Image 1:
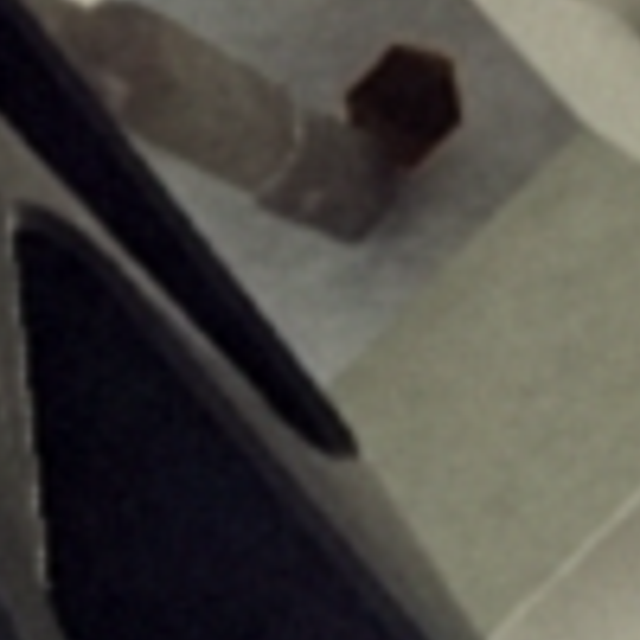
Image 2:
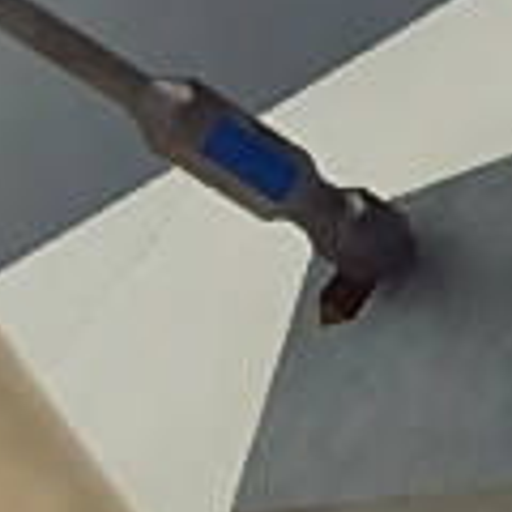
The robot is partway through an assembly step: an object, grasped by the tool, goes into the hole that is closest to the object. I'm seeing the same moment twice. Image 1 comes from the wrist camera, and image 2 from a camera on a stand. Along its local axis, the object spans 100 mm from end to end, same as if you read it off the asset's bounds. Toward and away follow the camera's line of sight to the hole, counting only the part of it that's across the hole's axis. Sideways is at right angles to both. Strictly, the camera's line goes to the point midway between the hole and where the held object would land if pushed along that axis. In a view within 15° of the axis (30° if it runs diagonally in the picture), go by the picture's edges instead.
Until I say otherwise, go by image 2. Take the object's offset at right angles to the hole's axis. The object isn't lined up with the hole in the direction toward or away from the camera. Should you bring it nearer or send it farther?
Farther

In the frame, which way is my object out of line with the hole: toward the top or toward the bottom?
top
